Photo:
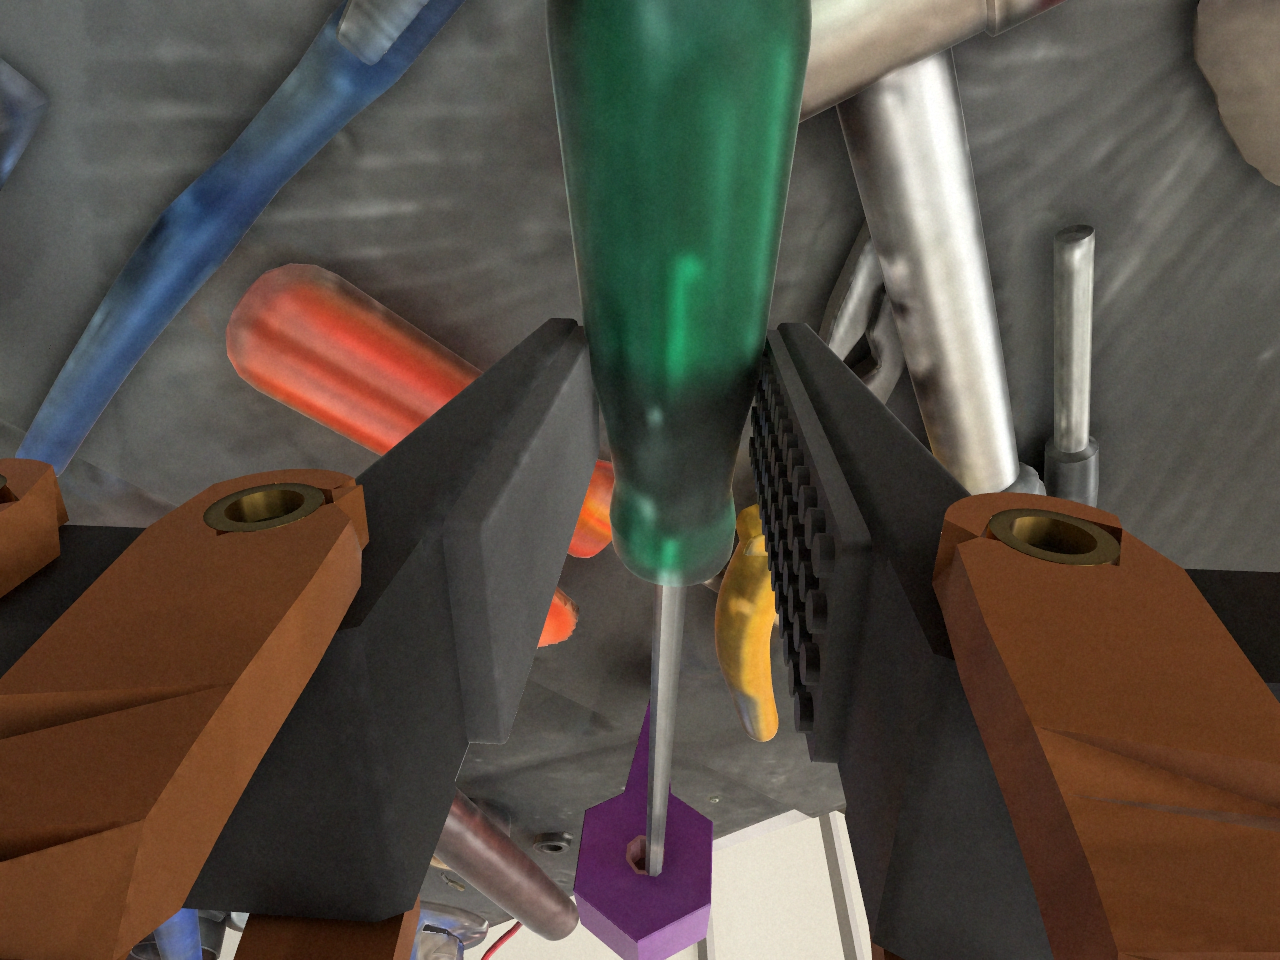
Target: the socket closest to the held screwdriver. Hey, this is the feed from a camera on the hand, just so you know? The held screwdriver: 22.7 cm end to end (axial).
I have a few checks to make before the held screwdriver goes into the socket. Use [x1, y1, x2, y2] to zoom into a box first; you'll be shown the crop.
[590, 790, 720, 920]
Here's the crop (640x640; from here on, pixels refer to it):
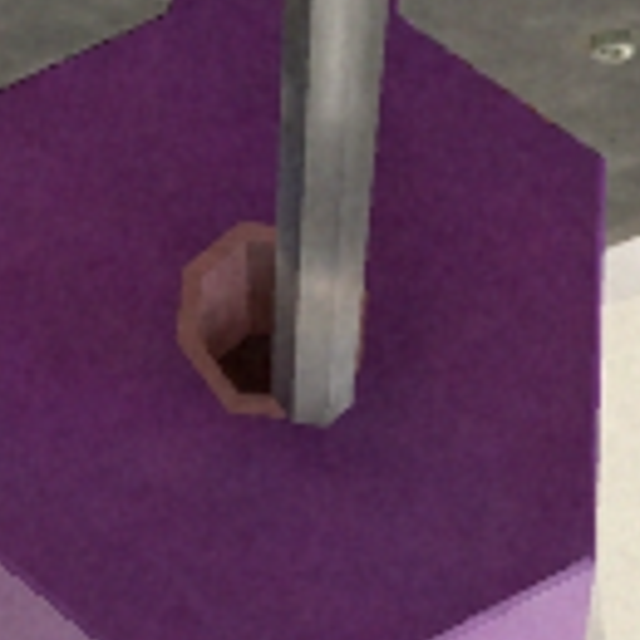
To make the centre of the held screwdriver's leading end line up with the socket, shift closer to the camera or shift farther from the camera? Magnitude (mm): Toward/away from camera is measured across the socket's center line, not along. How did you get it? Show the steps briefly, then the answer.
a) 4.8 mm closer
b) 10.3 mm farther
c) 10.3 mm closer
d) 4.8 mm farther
Leading end at (313, 387), socket at (271, 317)
Gap along the axis ≈ 2.1 mm
Pushed straight in, it lands at (313, 400)
Its miss has a component of 83.4 px closer to the camera
Scale that way ≈ 17.48 px/mm
Offset = 83.4 / 17.48 = 4.8 mm
=> d
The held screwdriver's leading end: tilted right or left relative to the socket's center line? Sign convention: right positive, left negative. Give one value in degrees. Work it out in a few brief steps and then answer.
Leading end at (313, 387)
30 mm back along its center line: (315, 156)
If it were straight, that would be at (311, 189)
The difference has a component of 5.7 px right
At about 18.28 px/mm, that's 5.7 / 18.28 = 0.3 mm
Its back end leans asin(0.3 / 30) = 1° that way, so its leading end points left
=> -1
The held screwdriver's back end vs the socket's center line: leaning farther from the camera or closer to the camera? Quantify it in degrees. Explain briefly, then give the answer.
If it were straight, the held screwdriver would be seen about 19° from end-on
It's seen about 22° from end-on
Its back end leans 22 - 19 = 3° farther from the camera, so its leading end points closer to the camera
=> farther, 3°
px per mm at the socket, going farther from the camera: 17.2
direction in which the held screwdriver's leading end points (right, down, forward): [0.01, 0.77, 0.64]
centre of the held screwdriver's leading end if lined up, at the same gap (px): (271, 305)
